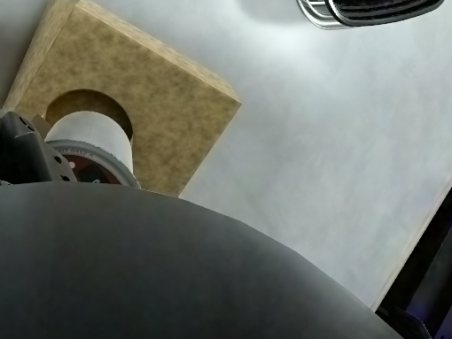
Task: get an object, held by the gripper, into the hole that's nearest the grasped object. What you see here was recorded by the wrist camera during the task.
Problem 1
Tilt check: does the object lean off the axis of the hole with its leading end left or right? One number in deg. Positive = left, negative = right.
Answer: -1
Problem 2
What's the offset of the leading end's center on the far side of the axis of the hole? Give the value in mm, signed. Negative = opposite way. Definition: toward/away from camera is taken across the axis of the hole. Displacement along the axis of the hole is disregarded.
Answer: -2.2
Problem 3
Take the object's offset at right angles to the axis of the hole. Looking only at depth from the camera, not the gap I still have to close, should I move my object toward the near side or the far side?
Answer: Toward the far side.
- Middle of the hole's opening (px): [85, 134]
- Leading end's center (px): [88, 151]
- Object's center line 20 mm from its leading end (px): [81, 174]
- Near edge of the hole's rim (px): [97, 90]
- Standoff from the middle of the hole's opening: 20.1 mm
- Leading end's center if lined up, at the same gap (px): [79, 153]
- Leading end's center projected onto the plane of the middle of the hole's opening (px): [93, 132]
